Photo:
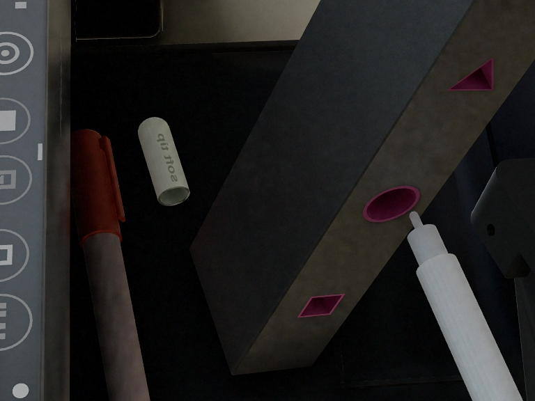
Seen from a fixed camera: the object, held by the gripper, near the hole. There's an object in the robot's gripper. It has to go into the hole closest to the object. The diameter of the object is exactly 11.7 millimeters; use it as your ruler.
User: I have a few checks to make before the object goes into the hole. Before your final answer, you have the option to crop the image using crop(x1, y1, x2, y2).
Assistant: crop(330, 180, 520, 370)
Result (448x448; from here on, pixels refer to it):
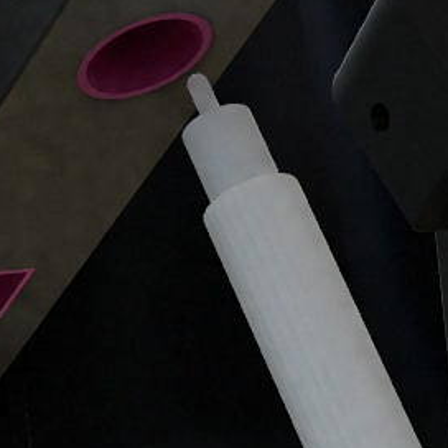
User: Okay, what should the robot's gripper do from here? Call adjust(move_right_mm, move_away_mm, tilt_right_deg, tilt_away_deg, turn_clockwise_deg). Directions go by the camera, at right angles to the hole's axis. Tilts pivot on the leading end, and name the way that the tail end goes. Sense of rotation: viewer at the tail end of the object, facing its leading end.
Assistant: adjust(-4.4, -2.2, 0, -1, 0)
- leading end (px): (193, 75)
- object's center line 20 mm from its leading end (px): (257, 216)
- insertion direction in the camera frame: [-0.31, -0.80, 0.51]
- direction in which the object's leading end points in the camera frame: [-0.31, -0.81, 0.50]
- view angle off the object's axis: 63 degrees
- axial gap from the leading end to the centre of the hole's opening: 3.8 mm
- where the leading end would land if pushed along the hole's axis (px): (182, 49)
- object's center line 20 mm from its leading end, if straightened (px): (256, 214)
